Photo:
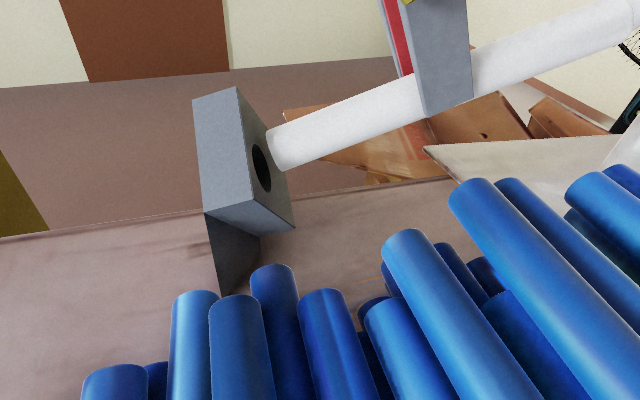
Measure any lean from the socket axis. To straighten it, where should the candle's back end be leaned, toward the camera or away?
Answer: It should be leaned toward the camera.

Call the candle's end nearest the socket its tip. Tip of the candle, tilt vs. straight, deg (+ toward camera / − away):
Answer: 3°

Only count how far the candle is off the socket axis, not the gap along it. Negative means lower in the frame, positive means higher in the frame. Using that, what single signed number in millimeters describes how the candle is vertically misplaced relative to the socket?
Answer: +7 mm

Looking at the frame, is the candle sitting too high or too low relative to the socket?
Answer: Too high

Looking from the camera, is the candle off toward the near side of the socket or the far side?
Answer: Far side

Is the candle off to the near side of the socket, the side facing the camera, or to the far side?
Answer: far

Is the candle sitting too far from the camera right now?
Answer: Yes

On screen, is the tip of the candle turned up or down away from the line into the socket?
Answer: down

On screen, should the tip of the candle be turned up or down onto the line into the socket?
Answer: up
